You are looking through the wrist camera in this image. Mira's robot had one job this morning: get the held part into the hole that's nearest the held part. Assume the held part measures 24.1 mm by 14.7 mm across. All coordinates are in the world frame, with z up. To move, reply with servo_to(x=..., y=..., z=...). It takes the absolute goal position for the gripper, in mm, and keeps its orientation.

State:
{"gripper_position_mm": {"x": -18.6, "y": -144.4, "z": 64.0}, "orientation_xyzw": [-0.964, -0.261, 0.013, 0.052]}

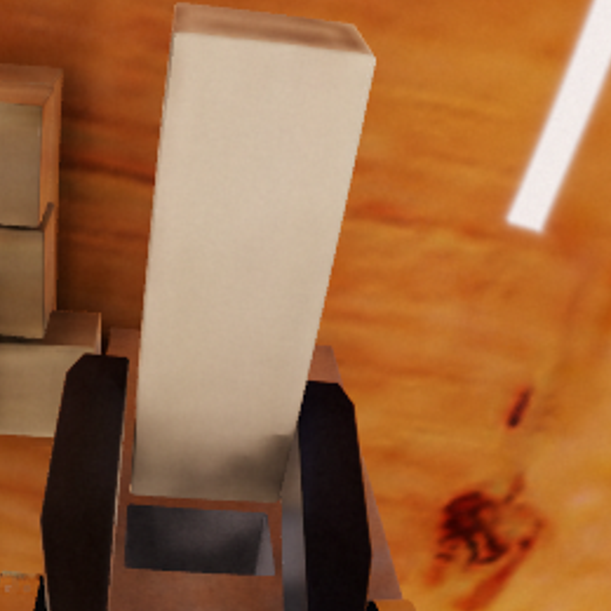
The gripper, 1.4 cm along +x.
servo_to(x=-4.6, y=-144.4, z=64.0)
